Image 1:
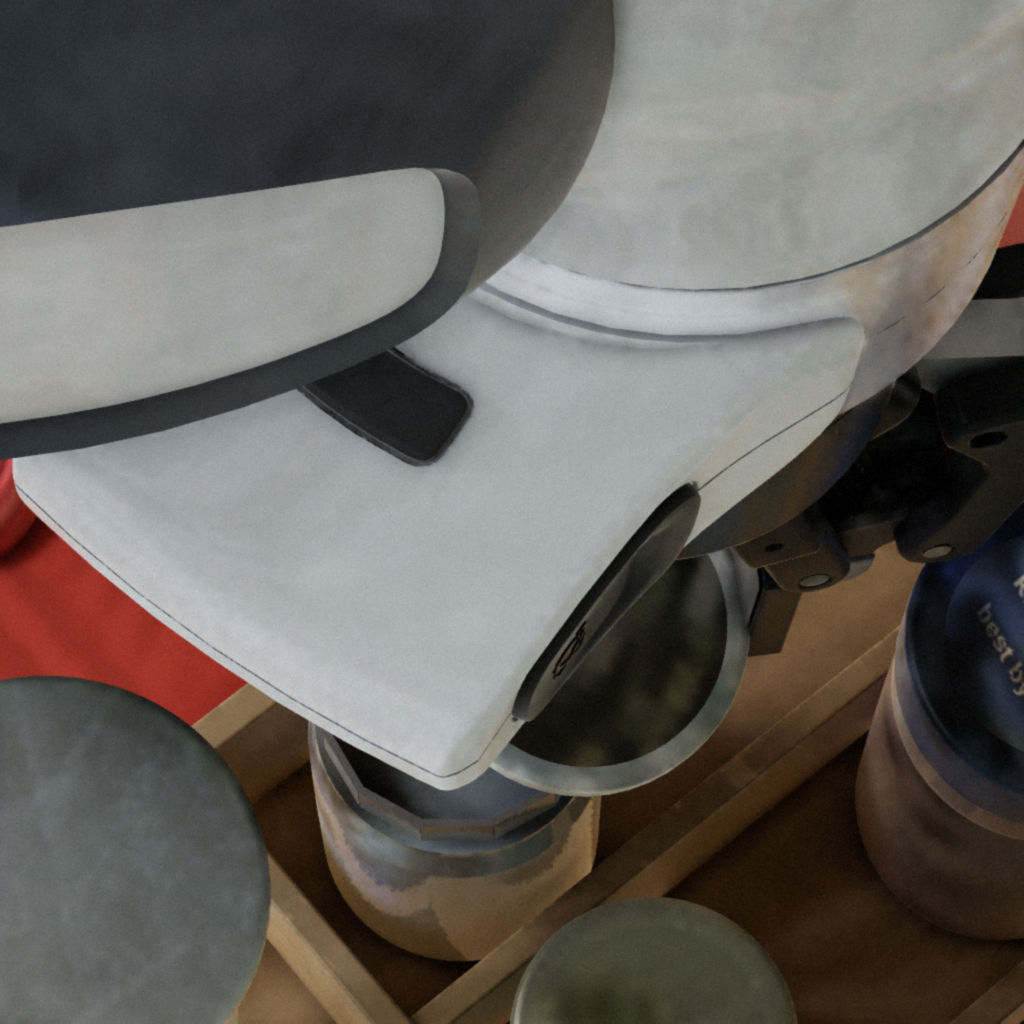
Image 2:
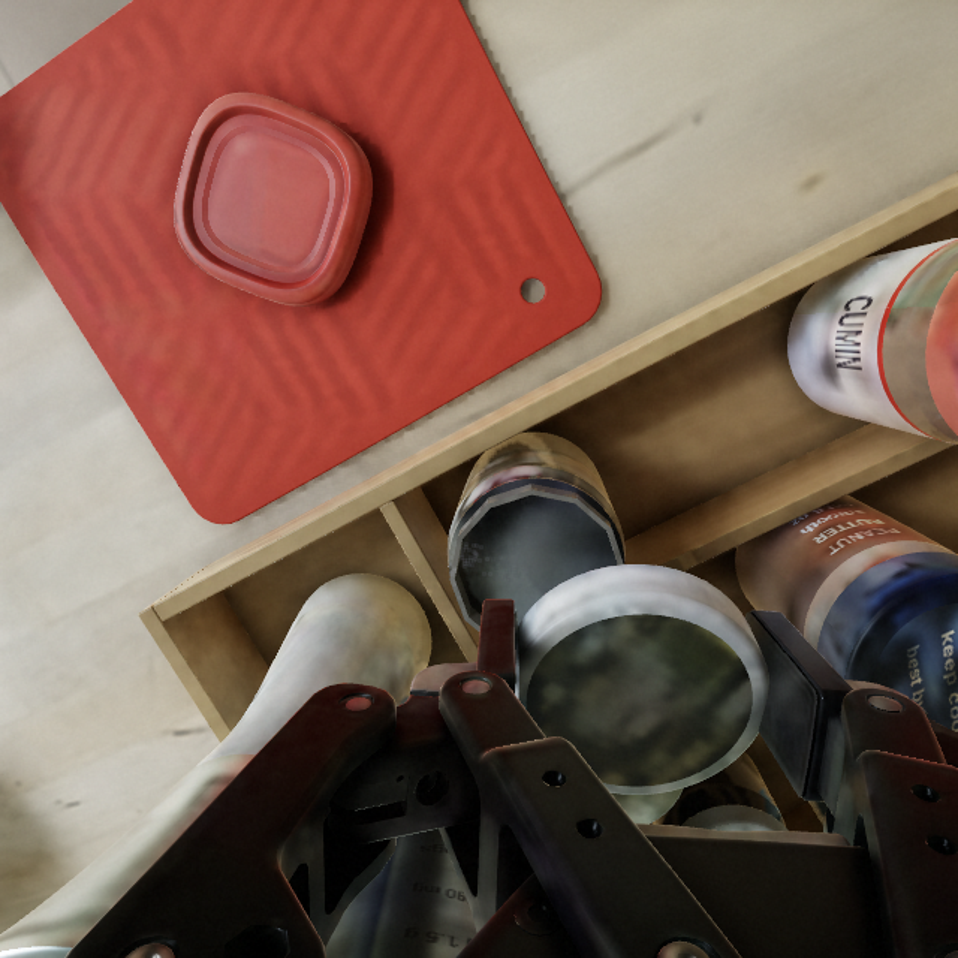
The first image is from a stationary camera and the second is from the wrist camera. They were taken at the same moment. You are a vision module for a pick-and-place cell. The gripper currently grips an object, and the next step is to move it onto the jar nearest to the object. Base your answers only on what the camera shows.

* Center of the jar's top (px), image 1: [456, 698]
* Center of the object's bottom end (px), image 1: [580, 631]
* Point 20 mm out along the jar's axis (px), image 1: [454, 659]
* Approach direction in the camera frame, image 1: [0.00, 0.38, 0.92]
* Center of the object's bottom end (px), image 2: [629, 667]
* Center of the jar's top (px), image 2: [536, 575]
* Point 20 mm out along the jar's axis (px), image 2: [537, 601]
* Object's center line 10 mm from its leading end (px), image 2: [635, 699]
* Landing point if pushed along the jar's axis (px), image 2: [609, 599]
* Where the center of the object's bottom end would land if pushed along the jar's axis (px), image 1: [576, 712]

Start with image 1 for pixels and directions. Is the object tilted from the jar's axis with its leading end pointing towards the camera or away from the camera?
Away

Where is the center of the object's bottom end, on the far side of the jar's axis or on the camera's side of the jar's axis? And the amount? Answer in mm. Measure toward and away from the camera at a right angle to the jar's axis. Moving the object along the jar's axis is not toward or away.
Camera's side, 2.6 mm

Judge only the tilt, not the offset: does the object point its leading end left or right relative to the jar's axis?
Left
